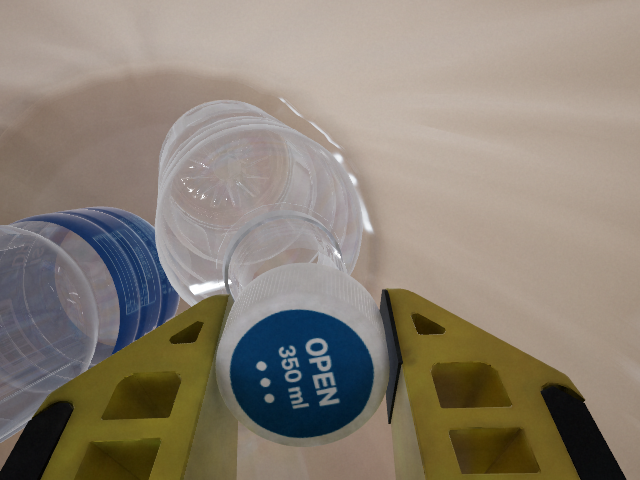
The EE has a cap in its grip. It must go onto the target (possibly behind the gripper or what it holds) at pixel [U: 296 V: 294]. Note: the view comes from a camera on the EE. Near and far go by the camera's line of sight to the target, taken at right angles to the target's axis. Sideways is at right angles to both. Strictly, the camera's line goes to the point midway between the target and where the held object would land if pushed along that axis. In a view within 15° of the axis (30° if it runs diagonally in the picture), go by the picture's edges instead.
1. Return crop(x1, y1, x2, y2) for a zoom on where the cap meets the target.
crop(200, 190, 450, 440)
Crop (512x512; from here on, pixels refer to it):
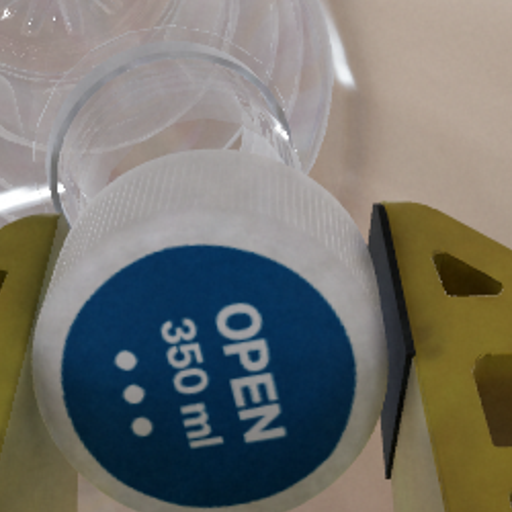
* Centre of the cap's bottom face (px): (215, 299)
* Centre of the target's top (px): (198, 214)
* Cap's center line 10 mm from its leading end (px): (211, 352)
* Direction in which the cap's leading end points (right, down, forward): [0.01, -0.29, 0.96]
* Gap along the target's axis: 20 mm
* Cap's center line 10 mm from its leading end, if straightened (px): (242, 353)
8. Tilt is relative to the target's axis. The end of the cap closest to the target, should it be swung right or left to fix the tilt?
It should be swung left.
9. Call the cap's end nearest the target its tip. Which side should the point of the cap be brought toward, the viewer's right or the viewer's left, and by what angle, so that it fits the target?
The viewer's left, 13.4°
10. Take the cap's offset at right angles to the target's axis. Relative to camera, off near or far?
Near
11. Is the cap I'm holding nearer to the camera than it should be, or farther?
It's nearer than it should be.
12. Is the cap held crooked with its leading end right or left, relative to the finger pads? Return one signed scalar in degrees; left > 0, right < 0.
-0.4
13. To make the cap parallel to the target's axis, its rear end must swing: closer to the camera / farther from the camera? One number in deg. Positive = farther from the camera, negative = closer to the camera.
7.8
